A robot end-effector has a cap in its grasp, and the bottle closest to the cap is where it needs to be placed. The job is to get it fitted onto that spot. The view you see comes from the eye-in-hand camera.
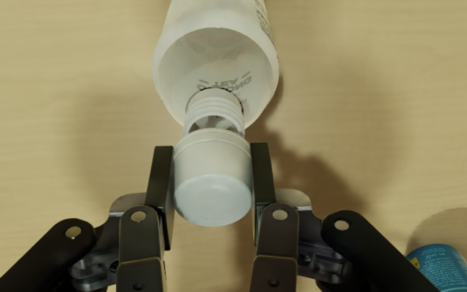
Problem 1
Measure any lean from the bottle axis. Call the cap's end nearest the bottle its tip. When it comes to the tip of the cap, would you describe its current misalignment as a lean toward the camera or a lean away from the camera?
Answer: Toward
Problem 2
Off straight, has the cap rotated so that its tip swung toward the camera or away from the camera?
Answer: Toward the camera
